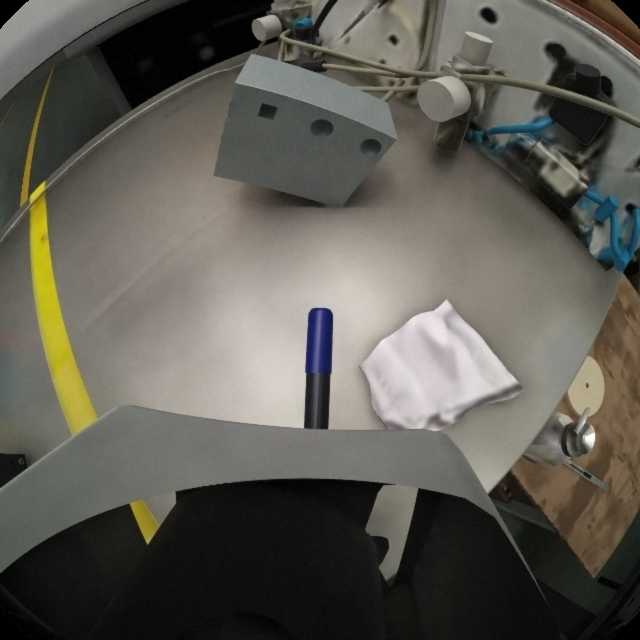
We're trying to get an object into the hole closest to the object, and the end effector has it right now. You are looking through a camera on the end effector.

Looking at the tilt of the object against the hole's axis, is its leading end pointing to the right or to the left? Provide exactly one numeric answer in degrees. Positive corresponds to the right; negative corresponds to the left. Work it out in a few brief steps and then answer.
Leading end at (320, 310)
50 mm back along its center line: (316, 423)
If it were straight, that would be at (318, 424)
The difference has a component of 1.8 px to the left
At about 2.38 px/mm, that's 1.8 / 2.38 = 0.8 mm
Its rear end leans asin(0.8 / 50) = 1° that way, so its leading end points to the right
Final answer: 1
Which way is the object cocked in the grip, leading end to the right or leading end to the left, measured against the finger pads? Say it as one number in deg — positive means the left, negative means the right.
0
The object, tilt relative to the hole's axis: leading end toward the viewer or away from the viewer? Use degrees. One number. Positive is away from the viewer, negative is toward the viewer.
-7
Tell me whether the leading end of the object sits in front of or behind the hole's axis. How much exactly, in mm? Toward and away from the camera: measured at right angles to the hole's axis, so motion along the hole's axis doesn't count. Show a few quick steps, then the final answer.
Leading end at (320, 310), hole at (321, 128)
Gap along the axis ≈ 124.8 mm
Pushed straight in, it lands at (325, 136)
Its miss has a component of 7.9 px away from the viewer
Scale that way ≈ 1.16 px/mm
Offset = 7.9 / 1.16 = 6.8 mm
Final answer: behind, 6.8 mm
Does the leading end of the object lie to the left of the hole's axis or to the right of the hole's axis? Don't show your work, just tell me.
right
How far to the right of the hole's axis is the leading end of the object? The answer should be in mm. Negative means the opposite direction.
2.2
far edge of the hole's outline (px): (321, 137)
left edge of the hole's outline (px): (310, 128)
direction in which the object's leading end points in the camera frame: [0.04, -0.98, 0.20]
